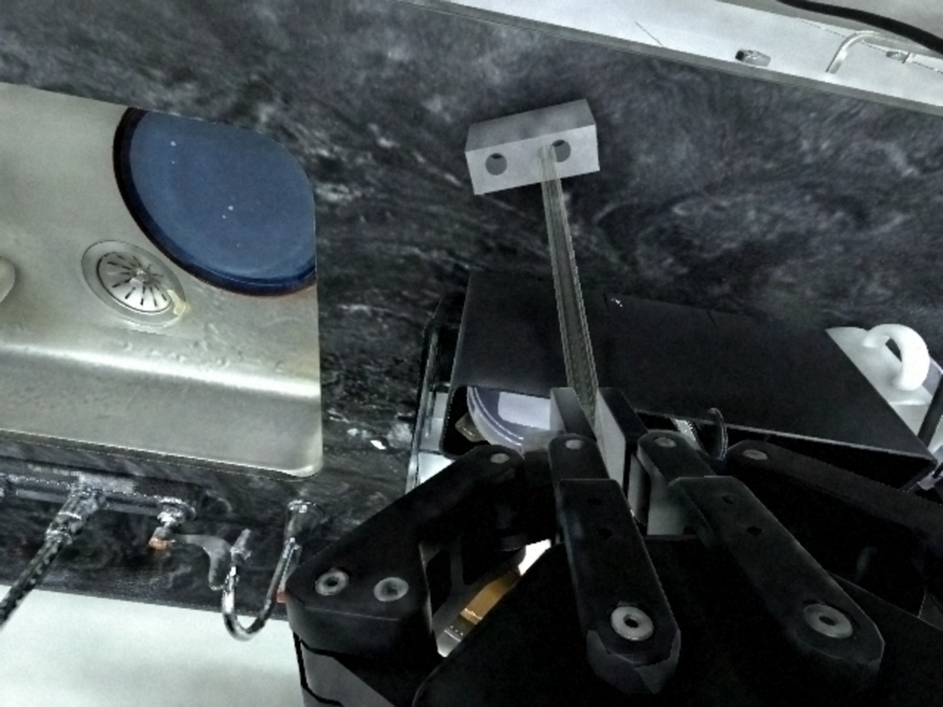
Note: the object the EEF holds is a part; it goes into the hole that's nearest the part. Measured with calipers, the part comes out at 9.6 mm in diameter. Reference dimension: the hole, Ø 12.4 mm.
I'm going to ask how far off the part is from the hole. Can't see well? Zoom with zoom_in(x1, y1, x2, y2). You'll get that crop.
zoom_in(460, 90, 610, 240)
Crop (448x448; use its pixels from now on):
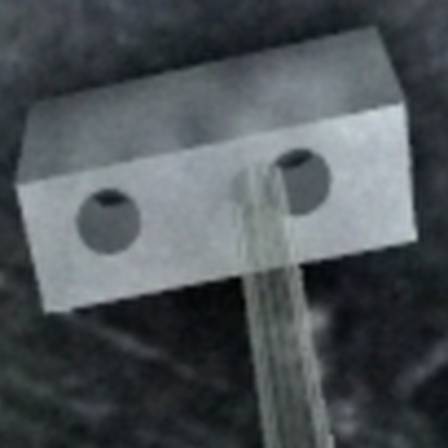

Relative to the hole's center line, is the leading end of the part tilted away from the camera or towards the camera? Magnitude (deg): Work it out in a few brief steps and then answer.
Leading end at [256, 184]
50 mm back along its center line: [280, 332]
If it were straight, that would be at [273, 296]
The difference has a component of 37.7 px away from the camera
At about 5.92 px/mm, that's 37.7 / 5.92 = 6.4 mm
Its back end leans asin(6.4 / 50) = 7° that way, so its leading end points towards the camera
Final answer: Towards, 7°

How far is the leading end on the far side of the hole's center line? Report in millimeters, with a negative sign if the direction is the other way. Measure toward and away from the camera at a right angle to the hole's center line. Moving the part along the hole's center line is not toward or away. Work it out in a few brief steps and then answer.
Leading end at [256, 184], hole at [297, 183]
Gap along the axis ≈ 3.5 mm
Pushed straight in, it lands at [255, 178]
Its miss has a component of 15.7 px towards the camera
Scale that way ≈ 5.4 px/mm
Offset = 15.7 / 5.4 = 2.9 mm
Final answer: -2.9

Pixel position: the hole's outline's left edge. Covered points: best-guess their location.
[264, 192]

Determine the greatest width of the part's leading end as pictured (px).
54 px

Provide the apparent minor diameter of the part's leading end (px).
49 px

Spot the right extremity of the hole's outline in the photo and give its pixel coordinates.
[331, 174]

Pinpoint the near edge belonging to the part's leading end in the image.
[252, 160]

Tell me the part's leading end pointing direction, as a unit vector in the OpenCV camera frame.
[0.02, -0.74, 0.67]

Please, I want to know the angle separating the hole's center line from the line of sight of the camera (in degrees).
20°

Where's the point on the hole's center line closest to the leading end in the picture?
[299, 190]
